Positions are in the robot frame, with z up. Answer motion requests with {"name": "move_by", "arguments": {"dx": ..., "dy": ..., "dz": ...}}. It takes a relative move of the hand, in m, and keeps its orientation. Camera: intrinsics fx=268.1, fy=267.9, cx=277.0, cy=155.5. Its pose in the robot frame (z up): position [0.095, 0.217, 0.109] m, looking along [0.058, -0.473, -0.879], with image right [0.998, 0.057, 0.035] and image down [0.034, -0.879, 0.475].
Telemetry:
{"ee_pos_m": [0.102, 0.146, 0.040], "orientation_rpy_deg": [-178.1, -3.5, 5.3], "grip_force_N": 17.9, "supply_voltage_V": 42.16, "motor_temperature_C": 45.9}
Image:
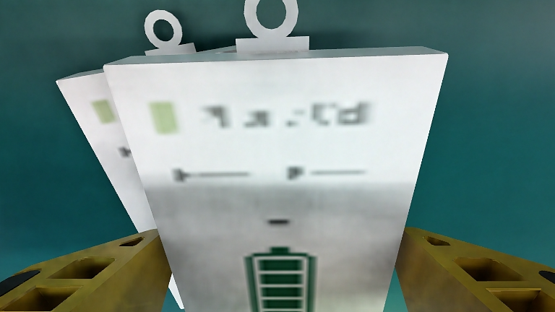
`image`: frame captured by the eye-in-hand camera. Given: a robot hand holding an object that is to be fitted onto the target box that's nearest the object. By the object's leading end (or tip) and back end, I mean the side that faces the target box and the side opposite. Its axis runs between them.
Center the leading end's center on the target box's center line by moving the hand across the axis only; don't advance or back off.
{"name": "move_by", "arguments": {"dx": -0.028, "dy": -0.006, "dz": 0.000}}
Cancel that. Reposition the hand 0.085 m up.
{"name": "move_by", "arguments": {"dx": 0.000, "dy": 0.000, "dz": 0.085}}
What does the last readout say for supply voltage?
42.16 V
